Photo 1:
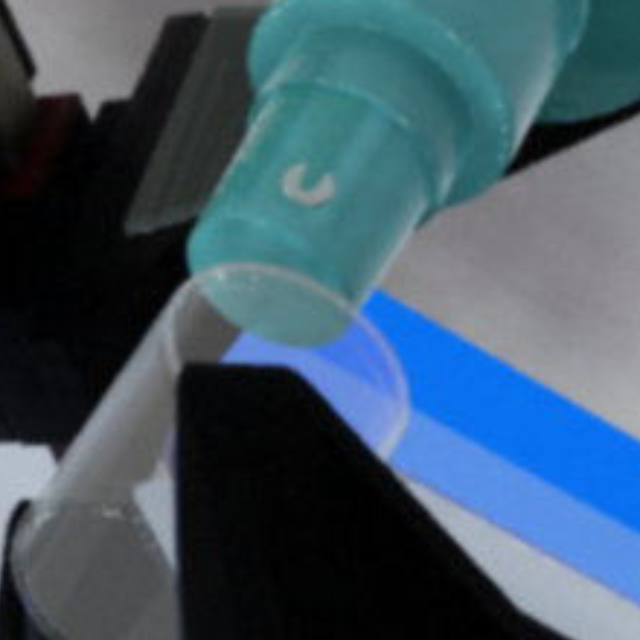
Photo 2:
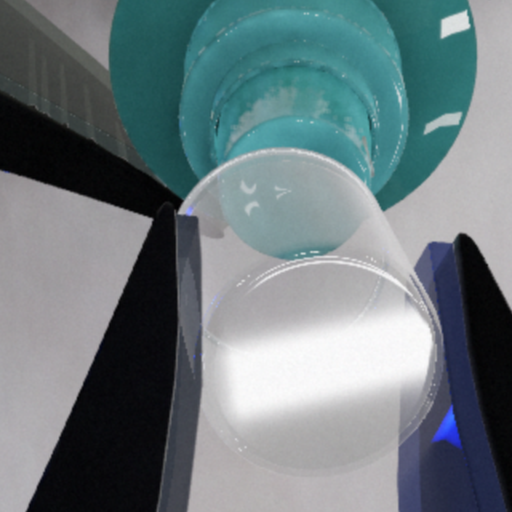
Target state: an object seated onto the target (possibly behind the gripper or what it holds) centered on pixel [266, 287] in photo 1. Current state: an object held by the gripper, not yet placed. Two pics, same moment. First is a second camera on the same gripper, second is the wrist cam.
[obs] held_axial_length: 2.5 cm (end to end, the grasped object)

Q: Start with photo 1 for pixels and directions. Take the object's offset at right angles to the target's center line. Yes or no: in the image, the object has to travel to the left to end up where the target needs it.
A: Yes
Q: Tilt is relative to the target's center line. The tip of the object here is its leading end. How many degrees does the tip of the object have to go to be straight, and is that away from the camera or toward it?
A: 8°, toward the camera
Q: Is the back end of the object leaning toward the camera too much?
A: Yes
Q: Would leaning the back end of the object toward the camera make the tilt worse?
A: Yes
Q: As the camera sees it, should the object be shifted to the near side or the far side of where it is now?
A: the near side
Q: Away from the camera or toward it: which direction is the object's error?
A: Away from the camera.
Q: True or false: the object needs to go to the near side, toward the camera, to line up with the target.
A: True
